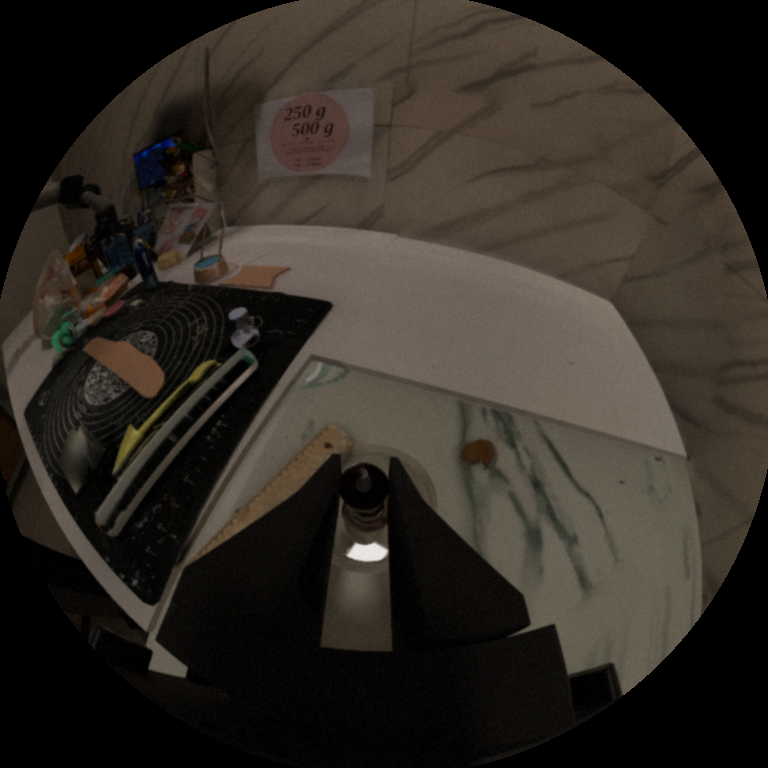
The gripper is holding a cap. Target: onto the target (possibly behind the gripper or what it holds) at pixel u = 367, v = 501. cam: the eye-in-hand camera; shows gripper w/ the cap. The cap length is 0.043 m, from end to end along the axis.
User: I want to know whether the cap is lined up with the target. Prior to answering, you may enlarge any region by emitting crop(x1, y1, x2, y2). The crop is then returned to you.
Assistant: crop(300, 400, 470, 570)
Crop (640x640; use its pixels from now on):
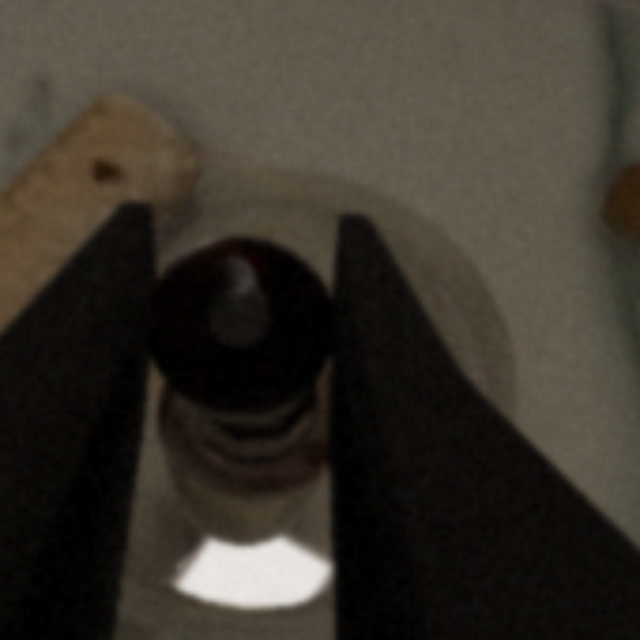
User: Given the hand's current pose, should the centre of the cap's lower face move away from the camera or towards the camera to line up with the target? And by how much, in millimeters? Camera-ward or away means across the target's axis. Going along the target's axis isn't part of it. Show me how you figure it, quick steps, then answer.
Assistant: Leading end at (242, 340), target at (255, 381)
Gap along the axis ≈ 4.1 mm
Pushed straight on, it lands at (242, 350)
Its miss has a component of 30.3 px away from the camera
Scale that way ≈ 7.58 px/mm
Offset = 30.3 / 7.58 = 4.0 mm
Final answer: towards, 4.0 mm
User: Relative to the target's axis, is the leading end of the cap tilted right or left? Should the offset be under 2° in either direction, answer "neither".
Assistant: neither
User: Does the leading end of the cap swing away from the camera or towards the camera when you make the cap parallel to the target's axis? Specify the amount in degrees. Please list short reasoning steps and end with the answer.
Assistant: If it were straight, the cap would be seen about 18° from end-on
It's seen about 7° from end-on
Its top leans 18 - 7 = 11° towards the camera, so its leading end points away from the camera
Final answer: towards, 11°
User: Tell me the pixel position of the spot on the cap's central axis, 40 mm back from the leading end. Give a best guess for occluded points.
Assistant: (233, 280)
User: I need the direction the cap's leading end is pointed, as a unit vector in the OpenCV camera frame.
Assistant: [-0.05, 0.50, 0.87]
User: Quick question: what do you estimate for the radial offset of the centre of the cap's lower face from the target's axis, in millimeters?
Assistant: 4.4 mm
